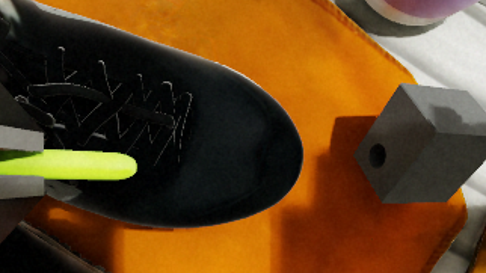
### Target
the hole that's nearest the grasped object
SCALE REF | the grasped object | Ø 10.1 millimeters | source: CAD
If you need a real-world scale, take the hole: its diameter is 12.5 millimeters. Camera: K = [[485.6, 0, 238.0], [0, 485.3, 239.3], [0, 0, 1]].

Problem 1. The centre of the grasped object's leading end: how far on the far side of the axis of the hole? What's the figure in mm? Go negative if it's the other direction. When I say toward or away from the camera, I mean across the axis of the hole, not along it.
-7.3
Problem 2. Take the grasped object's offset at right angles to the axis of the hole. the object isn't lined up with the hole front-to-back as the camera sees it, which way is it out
forward, toward the camera
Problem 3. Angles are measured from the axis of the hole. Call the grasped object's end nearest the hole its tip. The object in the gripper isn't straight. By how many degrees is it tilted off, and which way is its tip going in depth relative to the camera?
15°, tip away from the camera
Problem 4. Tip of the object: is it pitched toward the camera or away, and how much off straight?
Away, 15°
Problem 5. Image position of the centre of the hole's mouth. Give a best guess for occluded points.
x=377, y=156
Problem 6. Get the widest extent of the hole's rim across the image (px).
25 px
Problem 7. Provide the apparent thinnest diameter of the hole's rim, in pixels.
17 px
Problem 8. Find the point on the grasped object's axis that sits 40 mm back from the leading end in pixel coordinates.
x=22, y=162
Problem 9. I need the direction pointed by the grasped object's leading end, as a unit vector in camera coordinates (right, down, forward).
[0.77, -0.06, 0.64]
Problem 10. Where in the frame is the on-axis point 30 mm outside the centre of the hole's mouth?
x=327, y=154
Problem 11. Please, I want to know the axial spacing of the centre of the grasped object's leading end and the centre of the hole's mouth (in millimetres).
124.3 mm
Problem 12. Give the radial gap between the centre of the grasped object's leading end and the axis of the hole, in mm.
10.6 mm
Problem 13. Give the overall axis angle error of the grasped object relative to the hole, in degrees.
15°
